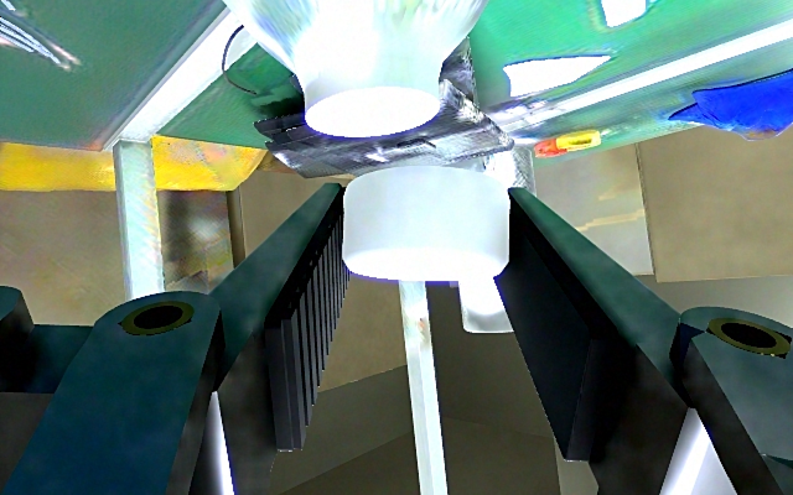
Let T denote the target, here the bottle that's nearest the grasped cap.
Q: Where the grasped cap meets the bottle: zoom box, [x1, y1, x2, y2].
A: [240, 20, 600, 380]
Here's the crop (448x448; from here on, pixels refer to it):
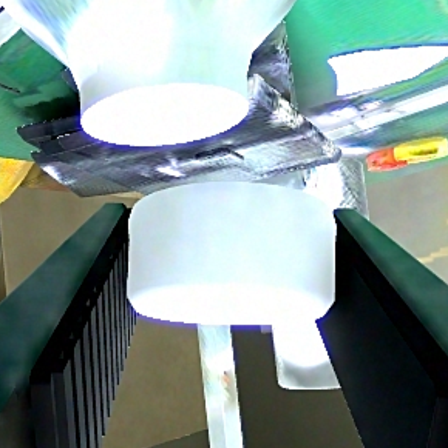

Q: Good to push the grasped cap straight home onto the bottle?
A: Not yet. Swing the grasped cap's back end 8 degrees to the right and 8 degrees away from the viewer, pivoting on its leading end. Shift the grasped cap 10 mm to the left. Then slide it straight on.

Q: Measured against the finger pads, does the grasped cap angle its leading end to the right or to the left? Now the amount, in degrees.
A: 0 degrees

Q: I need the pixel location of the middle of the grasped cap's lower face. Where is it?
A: [231, 218]

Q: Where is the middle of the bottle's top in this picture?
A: [165, 118]

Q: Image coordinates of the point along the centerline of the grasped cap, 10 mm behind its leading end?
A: [229, 273]

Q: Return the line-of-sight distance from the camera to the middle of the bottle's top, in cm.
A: 10.5 cm

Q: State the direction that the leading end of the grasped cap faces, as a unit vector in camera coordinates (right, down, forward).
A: [0.03, -0.98, 0.19]

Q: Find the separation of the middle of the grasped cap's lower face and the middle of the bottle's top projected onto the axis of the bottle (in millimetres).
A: 19 mm

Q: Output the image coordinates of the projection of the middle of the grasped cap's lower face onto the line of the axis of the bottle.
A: [177, 224]

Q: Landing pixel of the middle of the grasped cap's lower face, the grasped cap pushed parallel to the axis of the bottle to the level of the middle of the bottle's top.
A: [218, 111]
